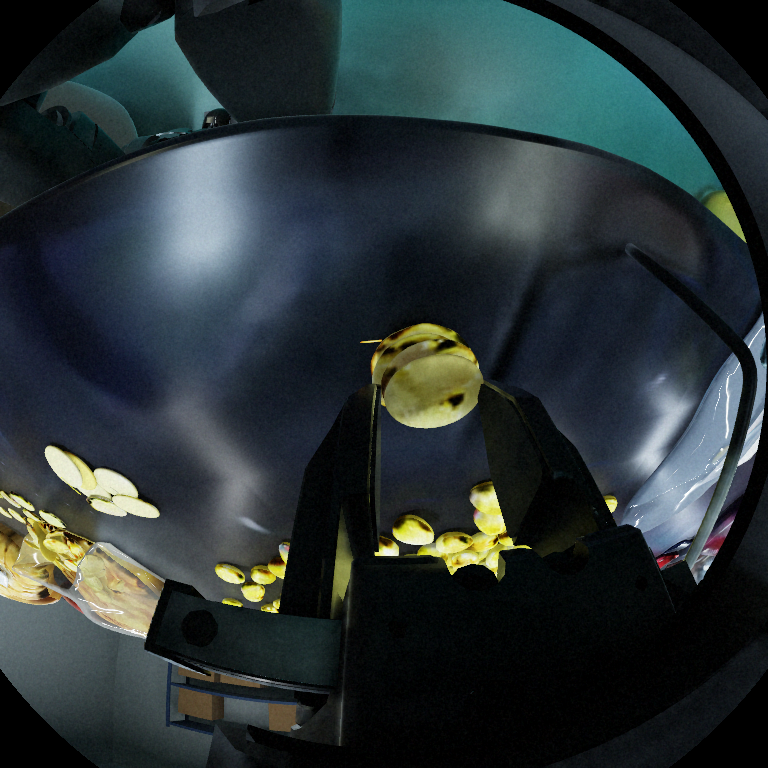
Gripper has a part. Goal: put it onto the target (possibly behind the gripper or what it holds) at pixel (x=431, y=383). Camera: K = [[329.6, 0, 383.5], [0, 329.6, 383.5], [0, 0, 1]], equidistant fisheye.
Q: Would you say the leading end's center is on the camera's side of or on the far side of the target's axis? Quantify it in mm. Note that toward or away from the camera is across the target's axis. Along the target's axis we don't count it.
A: 0.4 mm to the far side
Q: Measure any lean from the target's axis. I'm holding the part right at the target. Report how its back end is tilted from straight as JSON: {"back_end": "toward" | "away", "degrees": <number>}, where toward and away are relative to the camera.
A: {"back_end": "away", "degrees": 4}
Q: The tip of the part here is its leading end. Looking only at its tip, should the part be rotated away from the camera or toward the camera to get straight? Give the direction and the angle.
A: Away from the camera, 4°
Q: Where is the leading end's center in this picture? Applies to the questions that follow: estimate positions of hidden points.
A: (433, 390)
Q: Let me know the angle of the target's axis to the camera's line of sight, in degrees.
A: 42
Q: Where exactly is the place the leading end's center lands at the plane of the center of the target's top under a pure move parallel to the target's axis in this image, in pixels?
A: (431, 384)
